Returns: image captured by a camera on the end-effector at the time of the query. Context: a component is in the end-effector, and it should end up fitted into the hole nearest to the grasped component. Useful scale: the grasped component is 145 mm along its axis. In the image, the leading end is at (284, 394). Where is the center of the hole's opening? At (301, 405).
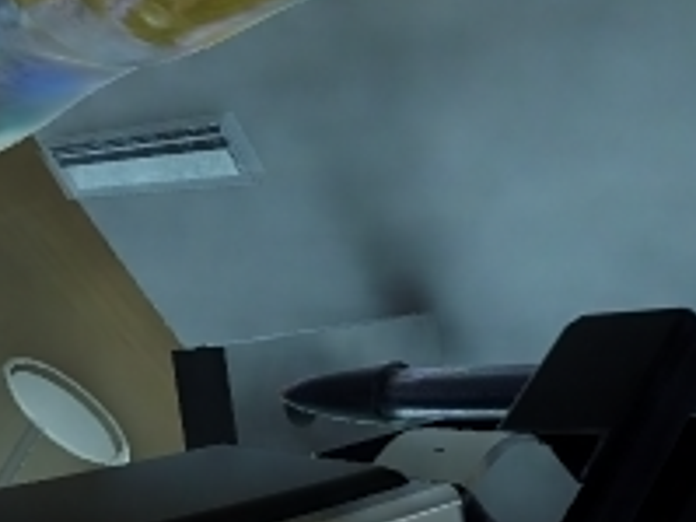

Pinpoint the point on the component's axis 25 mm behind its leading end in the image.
(376, 392)

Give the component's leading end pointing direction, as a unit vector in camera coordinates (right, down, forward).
[-0.66, 0.14, 0.74]

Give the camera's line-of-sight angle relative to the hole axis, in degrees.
43

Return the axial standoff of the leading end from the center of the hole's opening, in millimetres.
4

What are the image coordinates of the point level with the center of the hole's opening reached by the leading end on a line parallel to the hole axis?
(269, 395)

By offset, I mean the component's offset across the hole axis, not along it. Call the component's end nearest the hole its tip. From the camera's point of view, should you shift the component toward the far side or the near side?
The far side

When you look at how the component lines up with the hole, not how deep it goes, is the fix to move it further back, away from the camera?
Yes

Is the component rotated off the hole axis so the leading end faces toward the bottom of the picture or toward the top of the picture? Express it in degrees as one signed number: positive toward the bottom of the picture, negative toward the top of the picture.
-1

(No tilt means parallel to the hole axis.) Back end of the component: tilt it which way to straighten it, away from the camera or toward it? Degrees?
Away from the camera, 7°

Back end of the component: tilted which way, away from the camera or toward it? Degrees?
Toward the camera, 7°

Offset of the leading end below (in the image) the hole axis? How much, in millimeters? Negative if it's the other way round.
-2
